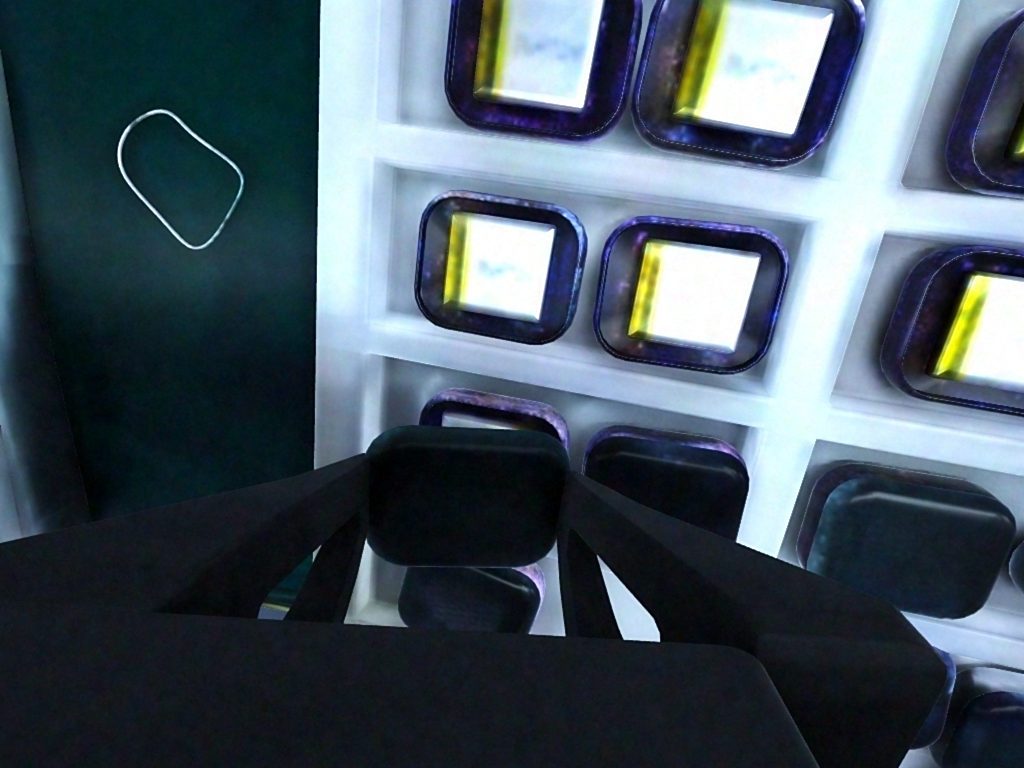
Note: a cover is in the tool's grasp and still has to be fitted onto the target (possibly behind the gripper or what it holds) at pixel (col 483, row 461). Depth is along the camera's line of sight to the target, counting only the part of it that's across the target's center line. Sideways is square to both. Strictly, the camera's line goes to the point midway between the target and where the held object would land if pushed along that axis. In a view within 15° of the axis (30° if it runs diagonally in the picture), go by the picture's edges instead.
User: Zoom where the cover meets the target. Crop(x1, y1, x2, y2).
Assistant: crop(300, 250, 690, 640)
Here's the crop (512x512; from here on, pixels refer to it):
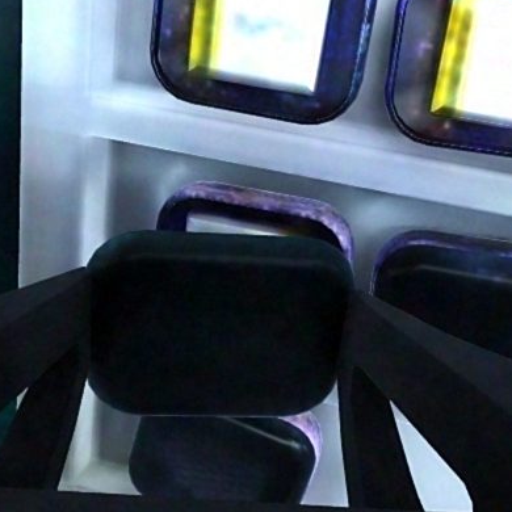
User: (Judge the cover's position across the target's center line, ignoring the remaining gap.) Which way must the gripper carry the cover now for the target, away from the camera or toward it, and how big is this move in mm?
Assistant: Away from the camera, 10 mm.
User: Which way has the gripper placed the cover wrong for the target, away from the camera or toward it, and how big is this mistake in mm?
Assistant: Toward the camera, 10 mm.
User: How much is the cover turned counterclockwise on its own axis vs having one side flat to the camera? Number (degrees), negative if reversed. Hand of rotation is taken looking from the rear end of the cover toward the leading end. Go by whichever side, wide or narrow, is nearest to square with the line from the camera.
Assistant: -6
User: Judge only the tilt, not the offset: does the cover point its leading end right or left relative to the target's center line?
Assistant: Left
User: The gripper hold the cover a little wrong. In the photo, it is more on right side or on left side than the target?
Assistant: Right side
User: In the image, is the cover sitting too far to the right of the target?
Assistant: Yes
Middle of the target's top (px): (240, 277)
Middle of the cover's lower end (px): (218, 327)
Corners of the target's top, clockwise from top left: (185, 213), (309, 236), (294, 341), (176, 315)
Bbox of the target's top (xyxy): [176, 213, 309, 341]
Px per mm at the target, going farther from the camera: 3.8
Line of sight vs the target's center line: 28 degrees
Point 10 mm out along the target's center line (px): (229, 296)
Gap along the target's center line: 38 mm
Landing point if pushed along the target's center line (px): (265, 246)
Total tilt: 19 degrees
